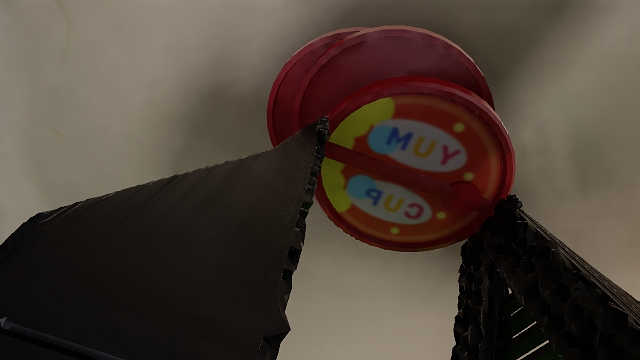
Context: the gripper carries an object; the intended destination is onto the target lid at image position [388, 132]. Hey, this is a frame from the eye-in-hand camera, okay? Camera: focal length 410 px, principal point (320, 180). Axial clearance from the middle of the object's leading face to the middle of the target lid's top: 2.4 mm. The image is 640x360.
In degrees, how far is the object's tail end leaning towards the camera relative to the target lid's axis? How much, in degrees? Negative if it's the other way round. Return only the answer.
-1
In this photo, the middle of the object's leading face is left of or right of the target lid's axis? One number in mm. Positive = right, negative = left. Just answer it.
5
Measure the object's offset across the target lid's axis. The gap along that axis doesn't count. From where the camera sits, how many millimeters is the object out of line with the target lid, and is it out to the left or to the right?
5 mm, to the right
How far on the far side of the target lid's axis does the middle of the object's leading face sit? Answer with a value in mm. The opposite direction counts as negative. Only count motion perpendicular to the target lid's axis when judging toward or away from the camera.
10
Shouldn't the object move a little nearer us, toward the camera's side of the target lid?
Yes
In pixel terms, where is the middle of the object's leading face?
(406, 170)
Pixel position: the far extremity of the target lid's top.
(388, 212)
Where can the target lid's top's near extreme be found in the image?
(389, 28)
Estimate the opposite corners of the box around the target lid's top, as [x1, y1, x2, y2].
[291, 29, 493, 211]
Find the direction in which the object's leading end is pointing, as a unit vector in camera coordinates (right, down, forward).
[0.16, -0.55, 0.82]
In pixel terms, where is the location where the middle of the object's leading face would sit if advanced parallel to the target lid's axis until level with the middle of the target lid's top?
(406, 165)
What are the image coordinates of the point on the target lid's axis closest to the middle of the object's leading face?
(388, 136)
